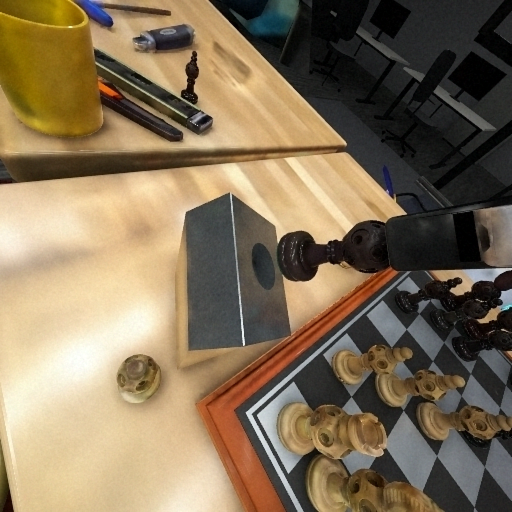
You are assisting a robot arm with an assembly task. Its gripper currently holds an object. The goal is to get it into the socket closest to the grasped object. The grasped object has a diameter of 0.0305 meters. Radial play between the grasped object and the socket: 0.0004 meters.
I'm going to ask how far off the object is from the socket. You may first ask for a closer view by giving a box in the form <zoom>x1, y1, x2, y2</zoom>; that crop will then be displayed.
<zoom>190, 150, 410, 370</zoom>
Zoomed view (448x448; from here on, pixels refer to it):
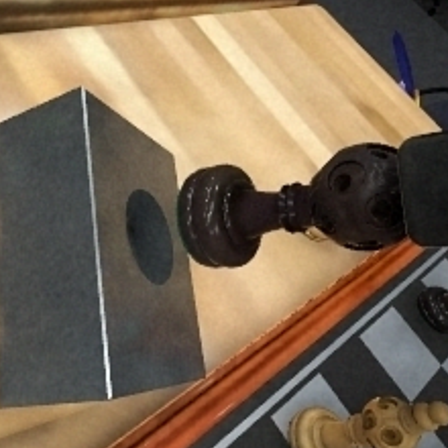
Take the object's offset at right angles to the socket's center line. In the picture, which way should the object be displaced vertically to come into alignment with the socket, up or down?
Down
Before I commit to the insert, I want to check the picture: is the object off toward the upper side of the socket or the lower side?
It's off toward the upper side in the picture.
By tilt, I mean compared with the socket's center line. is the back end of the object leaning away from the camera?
no
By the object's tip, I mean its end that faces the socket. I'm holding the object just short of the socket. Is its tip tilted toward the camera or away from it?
Away from the camera.
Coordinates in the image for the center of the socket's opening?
(151, 236)
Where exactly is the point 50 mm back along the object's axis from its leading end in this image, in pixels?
(385, 196)
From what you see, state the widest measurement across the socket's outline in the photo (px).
99 px
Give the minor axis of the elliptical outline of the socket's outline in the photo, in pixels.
42 px
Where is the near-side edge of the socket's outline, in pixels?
(128, 242)
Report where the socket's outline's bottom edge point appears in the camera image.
(163, 284)
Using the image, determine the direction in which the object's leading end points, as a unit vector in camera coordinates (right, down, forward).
[-0.71, 0.10, 0.70]
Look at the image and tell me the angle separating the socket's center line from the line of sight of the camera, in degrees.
65°
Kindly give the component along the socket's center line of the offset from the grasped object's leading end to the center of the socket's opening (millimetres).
18.6 mm
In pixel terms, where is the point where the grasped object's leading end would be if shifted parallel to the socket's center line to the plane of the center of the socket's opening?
(152, 232)
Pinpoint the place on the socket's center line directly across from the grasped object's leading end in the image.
(205, 222)
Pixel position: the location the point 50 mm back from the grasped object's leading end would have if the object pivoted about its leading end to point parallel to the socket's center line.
(388, 171)
